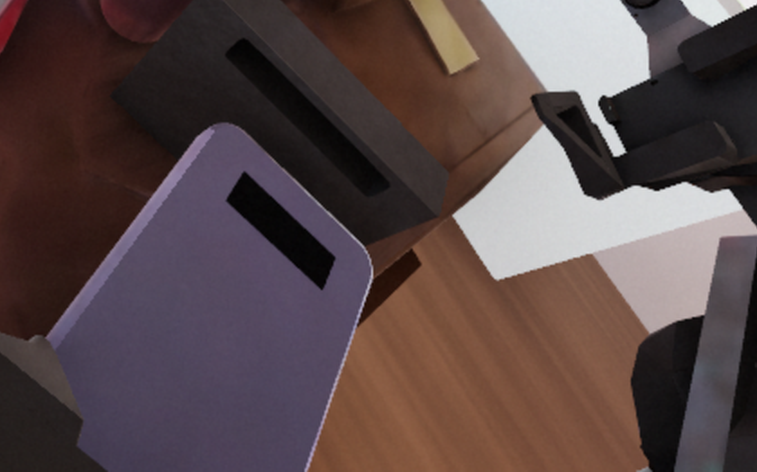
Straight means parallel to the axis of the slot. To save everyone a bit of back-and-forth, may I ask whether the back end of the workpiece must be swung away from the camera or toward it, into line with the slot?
Toward
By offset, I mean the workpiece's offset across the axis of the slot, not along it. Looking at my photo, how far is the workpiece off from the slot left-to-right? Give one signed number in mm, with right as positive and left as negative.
+8 mm
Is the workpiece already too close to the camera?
No
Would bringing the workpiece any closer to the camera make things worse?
No
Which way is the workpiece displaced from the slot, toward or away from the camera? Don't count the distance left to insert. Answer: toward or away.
away
